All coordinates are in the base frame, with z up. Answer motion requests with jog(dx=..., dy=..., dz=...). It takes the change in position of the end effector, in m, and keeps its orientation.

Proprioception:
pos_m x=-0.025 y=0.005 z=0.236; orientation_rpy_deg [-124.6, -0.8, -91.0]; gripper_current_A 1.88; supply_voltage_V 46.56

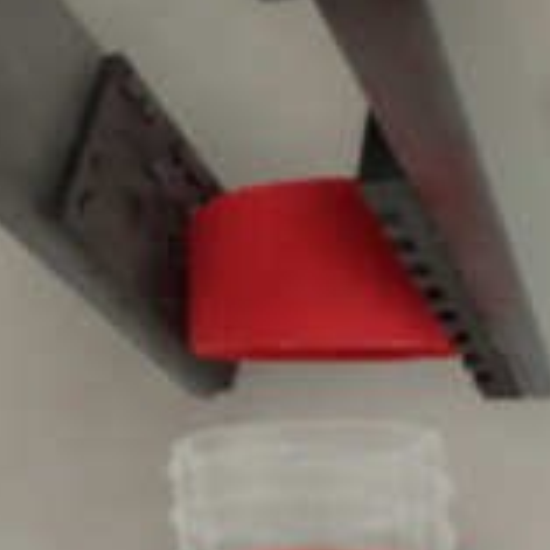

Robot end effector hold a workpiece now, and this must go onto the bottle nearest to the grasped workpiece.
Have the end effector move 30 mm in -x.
jog(dx=-0.030, dy=0.000, dz=0.000)
